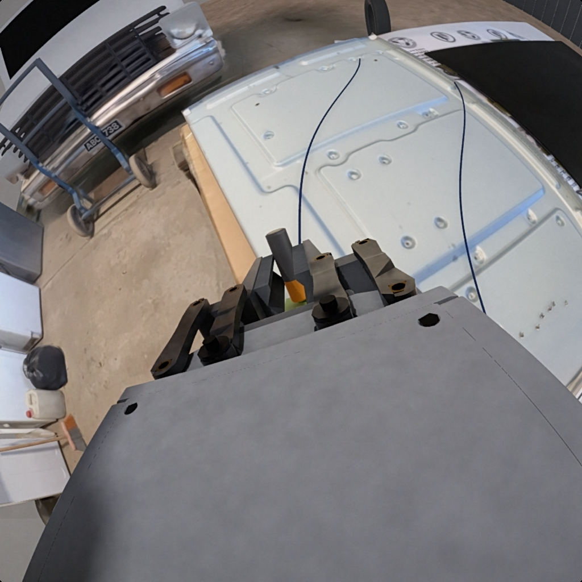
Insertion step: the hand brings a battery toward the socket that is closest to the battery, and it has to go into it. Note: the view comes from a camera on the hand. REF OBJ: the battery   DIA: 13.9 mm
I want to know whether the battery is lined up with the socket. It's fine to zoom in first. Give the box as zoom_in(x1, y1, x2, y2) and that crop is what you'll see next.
zoom_in(260, 240, 360, 340)
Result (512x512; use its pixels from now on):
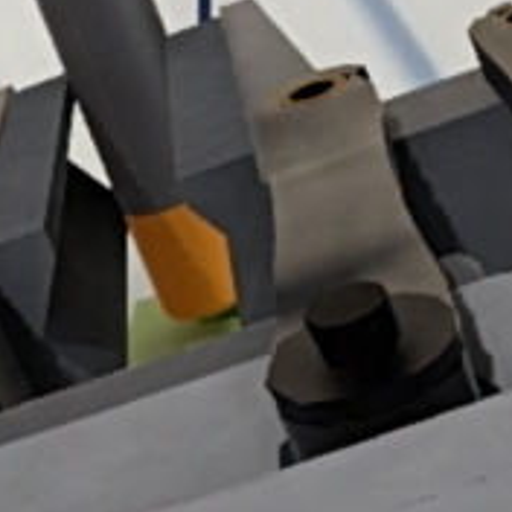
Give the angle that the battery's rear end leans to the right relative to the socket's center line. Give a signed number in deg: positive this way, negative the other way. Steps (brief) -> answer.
Leading end at [215, 304]
30 mm back along its center line: [135, 102]
If it were straight, that would be at [141, 93]
The difference has a component of 8.0 px to the left
At about 7.76 px/mm, that's 8.0 / 7.76 = 1.0 mm
Its rear end leans asin(1.0 / 30) = 2° that way, so its leading end points to the right
=> -2
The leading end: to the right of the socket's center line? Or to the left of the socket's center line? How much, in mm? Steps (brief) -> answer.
Leading end at [215, 304], socket at [248, 297]
Gap along the axis ≈ 1.1 mm
Pushed straight in, it lands at [218, 312]
Its miss has a component of 33.6 px to the left
Scale that way ≈ 7.41 px/mm
Offset = 33.6 / 7.41 = 4.5 mm
=> Left, 4.5 mm
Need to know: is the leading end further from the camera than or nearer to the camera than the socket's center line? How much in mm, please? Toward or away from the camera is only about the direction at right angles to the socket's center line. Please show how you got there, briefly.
Leading end at [215, 304], socket at [248, 297]
Gap along the axis ≈ 1.1 mm
Pushed straight in, it lands at [218, 312]
Its miss has a component of 3.8 px nearer to the camera
Scale that way ≈ 1.75 px/mm
Offset = 3.8 / 1.75 = 2.2 mm
=> Nearer, 2.2 mm
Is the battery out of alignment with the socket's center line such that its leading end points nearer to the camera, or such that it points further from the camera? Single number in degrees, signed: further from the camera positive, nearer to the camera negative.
10
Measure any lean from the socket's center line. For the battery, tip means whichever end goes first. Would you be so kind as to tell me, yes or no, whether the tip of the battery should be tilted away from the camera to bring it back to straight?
No
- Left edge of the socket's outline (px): [189, 318]
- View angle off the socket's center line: 76 deg
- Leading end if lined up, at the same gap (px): [246, 290]
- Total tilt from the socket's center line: 10 deg
